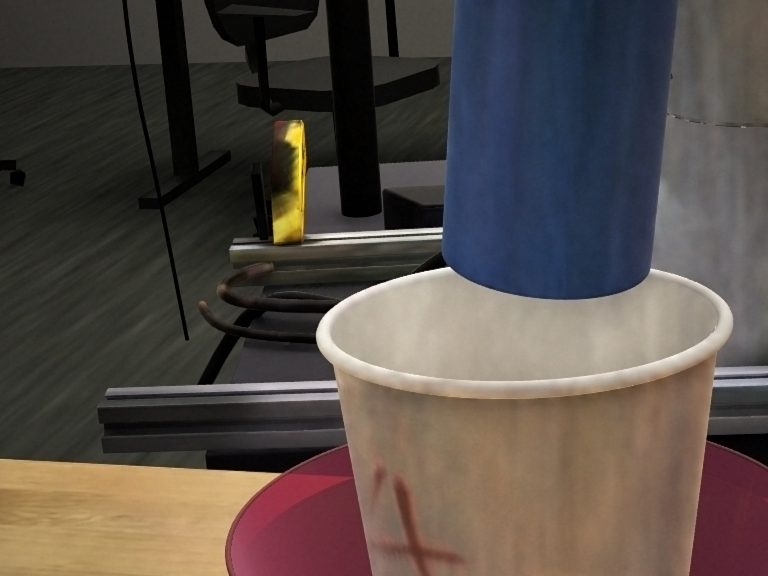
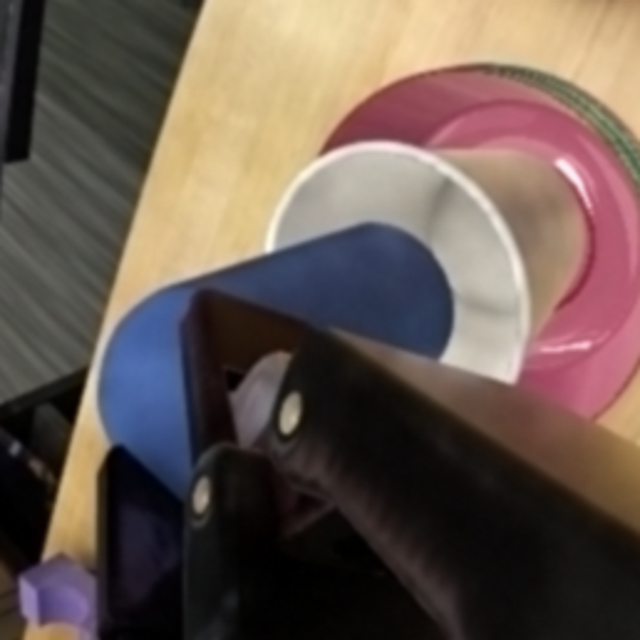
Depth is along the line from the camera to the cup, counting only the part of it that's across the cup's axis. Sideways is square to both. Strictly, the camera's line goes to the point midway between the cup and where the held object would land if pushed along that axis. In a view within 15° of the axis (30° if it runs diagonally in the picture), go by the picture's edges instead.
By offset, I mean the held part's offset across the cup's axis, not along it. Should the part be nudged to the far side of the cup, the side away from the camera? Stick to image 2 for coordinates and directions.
Yes
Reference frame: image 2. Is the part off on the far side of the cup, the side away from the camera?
No
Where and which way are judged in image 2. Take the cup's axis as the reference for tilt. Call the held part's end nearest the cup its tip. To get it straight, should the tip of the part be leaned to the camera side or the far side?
Lean it 8° to the camera side.
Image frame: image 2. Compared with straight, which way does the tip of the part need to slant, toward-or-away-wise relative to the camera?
Toward the camera
